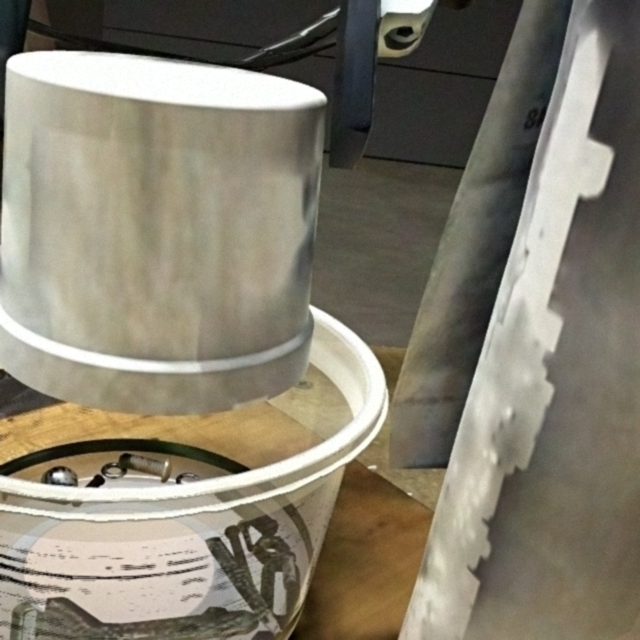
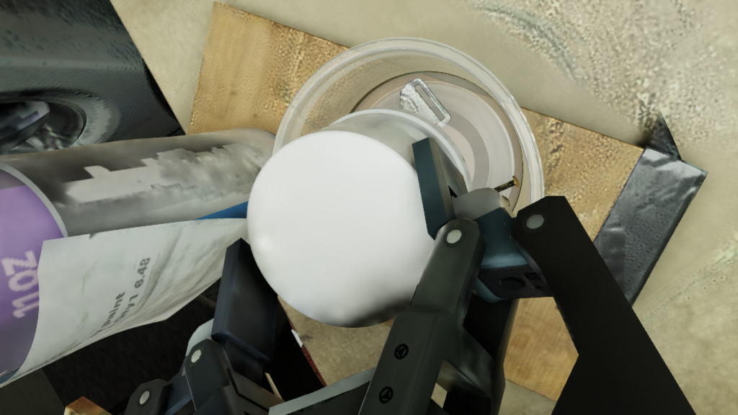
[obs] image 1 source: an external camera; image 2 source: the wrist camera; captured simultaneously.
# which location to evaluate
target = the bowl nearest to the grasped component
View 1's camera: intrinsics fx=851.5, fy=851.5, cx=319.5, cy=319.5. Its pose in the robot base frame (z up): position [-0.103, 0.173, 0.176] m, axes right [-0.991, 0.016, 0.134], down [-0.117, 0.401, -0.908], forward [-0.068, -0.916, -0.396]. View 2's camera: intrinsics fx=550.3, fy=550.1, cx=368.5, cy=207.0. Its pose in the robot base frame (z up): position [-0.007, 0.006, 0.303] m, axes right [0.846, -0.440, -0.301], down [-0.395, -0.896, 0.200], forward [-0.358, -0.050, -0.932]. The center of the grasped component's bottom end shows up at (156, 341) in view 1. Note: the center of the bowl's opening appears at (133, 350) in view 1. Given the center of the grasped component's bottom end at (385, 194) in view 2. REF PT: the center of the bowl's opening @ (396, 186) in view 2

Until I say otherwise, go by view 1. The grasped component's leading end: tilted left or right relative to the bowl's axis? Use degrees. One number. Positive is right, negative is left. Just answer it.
0
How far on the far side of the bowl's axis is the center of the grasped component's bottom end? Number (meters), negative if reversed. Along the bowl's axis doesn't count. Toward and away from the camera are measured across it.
0.0004
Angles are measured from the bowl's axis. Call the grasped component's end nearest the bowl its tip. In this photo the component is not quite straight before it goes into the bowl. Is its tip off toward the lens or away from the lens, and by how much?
Toward the lens, 2°
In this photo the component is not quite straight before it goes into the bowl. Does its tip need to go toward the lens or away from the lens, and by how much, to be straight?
Away from the lens, 2°
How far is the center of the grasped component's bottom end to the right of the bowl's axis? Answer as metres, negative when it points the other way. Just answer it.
0.0049
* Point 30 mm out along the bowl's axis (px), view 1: (140, 225)
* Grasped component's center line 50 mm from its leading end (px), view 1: (171, 120)
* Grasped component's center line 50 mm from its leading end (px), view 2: (346, 226)
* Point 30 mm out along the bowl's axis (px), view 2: (375, 199)
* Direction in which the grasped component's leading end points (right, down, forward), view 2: [0.28, -0.23, 0.93]
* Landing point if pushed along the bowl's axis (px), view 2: (387, 193)
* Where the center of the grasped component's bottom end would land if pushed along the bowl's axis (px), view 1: (155, 350)
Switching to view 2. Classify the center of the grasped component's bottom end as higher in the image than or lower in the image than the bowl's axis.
Lower
